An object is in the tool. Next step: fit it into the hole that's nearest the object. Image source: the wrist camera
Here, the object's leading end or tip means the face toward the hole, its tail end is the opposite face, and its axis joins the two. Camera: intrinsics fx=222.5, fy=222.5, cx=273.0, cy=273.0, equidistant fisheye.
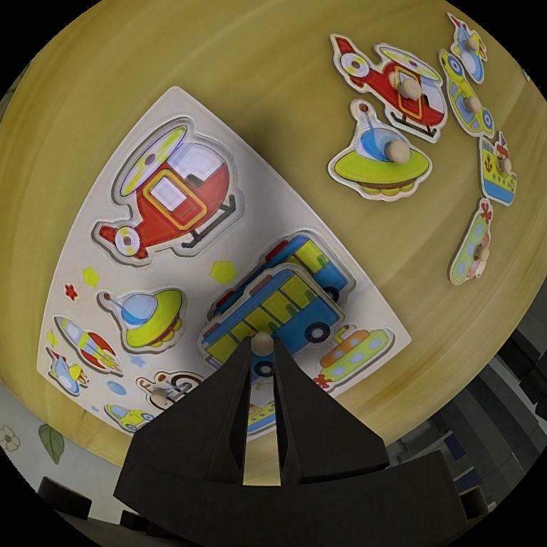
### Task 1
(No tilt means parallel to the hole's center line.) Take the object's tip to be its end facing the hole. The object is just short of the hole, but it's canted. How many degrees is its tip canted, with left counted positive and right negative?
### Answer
-5°
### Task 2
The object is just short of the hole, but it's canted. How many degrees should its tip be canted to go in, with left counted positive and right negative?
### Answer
+5°
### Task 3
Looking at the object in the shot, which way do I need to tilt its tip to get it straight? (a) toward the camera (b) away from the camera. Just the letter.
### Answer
a
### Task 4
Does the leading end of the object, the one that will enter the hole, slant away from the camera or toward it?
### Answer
away
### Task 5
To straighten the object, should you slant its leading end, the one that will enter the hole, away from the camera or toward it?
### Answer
toward
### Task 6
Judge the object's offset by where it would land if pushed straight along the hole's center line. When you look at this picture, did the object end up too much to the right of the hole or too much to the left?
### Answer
left
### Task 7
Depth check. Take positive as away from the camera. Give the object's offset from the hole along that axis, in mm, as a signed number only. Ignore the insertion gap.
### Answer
+13
